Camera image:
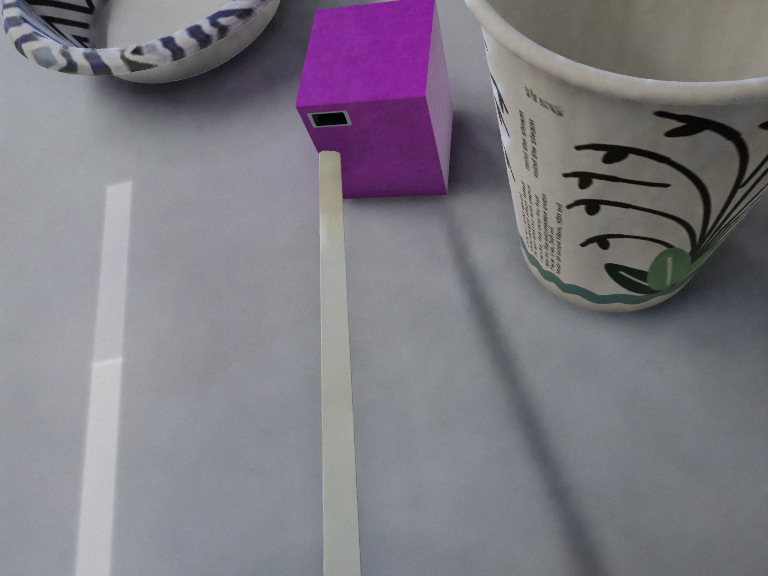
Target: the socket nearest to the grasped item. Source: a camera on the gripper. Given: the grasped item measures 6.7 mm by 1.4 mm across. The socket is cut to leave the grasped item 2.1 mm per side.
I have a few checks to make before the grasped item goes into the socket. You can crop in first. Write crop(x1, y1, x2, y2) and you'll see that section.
crop(260, 100, 420, 260)
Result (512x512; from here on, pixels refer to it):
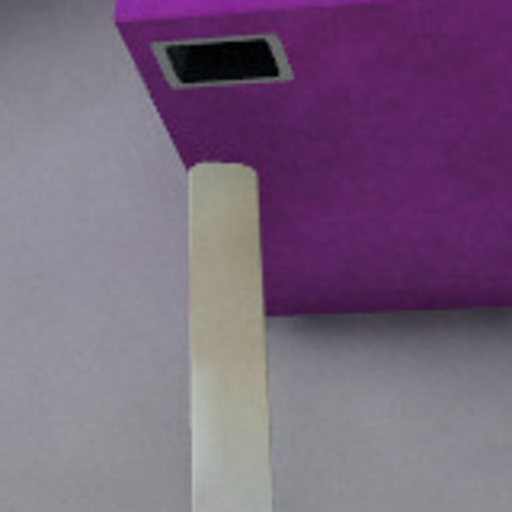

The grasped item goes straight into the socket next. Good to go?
Not yet. Swing the grasped item's back end 7 degrees to the left and 18 degrees further from the camera, pivoting on its leading end. Twist it 17 degrees anticlockwise, as seen from its back end. Shift the grasped item 1.9 mm to the left. Then slide it straight in.
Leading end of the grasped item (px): (222, 167)
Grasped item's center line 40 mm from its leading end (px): (231, 450)
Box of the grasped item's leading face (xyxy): [189, 160, 256, 174]
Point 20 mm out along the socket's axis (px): (193, 223)
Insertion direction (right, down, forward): [0.10, -0.90, 0.43]
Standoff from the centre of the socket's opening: 12.3 mm
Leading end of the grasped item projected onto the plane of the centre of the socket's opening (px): (240, 70)
